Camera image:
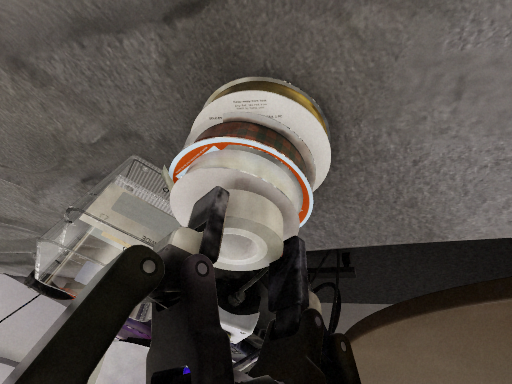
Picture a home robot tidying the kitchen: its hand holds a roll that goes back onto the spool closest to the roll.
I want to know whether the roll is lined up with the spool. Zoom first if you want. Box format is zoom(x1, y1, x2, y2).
zoom(170, 50, 450, 330)
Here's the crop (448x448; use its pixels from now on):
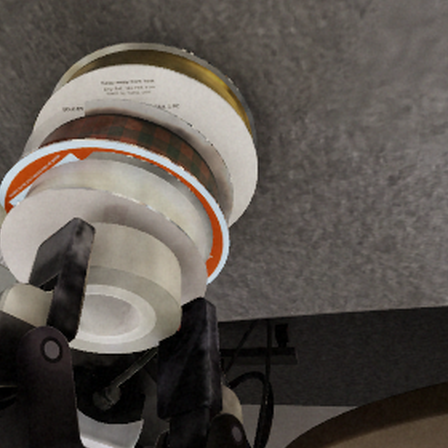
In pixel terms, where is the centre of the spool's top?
[101, 269]
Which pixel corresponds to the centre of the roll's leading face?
[107, 272]
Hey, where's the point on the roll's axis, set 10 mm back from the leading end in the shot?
[104, 295]
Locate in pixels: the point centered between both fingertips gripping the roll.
[132, 270]
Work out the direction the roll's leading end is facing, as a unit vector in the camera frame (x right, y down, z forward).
[0.06, -0.73, 0.68]
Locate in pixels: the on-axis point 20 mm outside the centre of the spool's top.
[87, 312]
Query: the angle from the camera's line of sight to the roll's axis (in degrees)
53°
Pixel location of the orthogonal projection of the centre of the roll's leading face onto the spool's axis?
[96, 283]
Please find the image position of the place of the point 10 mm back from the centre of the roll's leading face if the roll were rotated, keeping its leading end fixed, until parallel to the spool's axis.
[101, 295]
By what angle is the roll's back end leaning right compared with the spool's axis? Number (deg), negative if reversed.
8
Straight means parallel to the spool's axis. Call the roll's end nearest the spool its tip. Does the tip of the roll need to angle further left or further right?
Further right
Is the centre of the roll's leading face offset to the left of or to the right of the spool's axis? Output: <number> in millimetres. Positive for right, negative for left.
2.7
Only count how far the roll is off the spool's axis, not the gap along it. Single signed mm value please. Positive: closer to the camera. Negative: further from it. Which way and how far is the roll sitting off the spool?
9.0
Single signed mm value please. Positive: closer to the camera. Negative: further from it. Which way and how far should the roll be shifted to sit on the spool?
-9.0
